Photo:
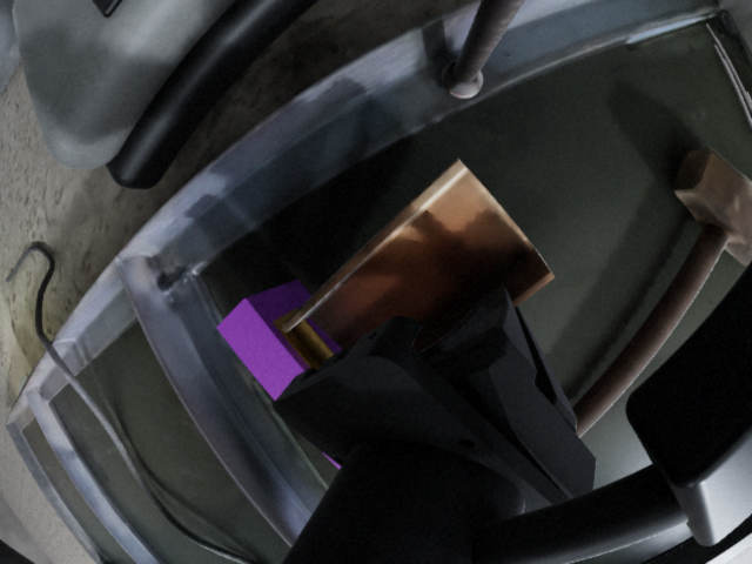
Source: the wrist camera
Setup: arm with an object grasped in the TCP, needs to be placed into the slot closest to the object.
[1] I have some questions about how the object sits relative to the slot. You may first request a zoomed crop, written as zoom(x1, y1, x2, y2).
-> zoom(120, 134, 550, 564)
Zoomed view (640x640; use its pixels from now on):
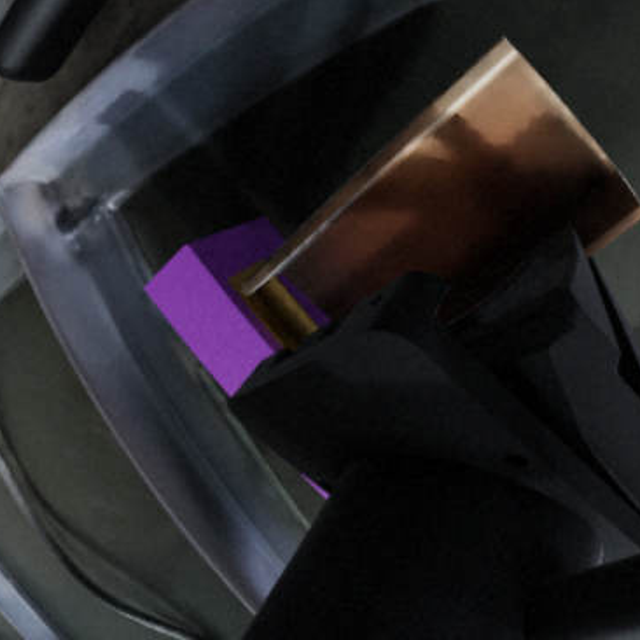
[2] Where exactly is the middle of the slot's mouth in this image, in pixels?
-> [304, 339]
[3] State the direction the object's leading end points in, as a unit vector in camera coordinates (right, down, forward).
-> [-0.68, 0.59, 0.43]
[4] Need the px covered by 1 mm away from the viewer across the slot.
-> 1.1
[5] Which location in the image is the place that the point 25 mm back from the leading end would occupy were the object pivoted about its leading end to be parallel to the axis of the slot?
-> [361, 293]
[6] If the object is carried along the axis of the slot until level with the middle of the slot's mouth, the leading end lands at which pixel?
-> [299, 342]
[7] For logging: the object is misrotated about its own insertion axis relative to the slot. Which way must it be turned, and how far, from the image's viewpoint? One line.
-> clockwise 8 degrees
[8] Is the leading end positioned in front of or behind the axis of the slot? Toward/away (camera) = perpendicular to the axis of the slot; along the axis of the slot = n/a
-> in front
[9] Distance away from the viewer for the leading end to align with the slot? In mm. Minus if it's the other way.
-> 5
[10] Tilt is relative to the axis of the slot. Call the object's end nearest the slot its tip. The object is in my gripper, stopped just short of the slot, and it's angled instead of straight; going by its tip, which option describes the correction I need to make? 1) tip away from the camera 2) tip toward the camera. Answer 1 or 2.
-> 2
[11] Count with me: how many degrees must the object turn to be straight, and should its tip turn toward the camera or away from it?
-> 12 degrees, toward the camera.
